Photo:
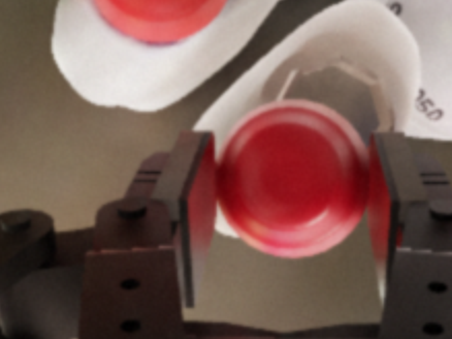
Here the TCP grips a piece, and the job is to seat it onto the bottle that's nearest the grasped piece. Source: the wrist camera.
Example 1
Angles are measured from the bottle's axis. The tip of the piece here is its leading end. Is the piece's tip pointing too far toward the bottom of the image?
Yes

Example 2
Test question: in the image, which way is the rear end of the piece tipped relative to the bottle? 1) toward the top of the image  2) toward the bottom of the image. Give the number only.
1

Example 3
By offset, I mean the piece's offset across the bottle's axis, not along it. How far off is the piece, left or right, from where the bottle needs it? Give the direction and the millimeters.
10.7 mm left

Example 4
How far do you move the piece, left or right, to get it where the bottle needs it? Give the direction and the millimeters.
10.7 mm right

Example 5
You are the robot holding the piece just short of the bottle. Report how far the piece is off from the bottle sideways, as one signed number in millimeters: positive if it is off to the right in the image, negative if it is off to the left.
-10.7 mm

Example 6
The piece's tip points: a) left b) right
b

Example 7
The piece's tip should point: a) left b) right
a

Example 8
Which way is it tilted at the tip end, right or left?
right

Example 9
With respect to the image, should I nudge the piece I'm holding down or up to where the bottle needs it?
up

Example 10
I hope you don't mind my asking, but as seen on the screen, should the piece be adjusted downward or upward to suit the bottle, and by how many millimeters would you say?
Upward, 13.2 mm

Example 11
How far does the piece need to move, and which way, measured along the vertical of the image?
13.2 mm toward the top
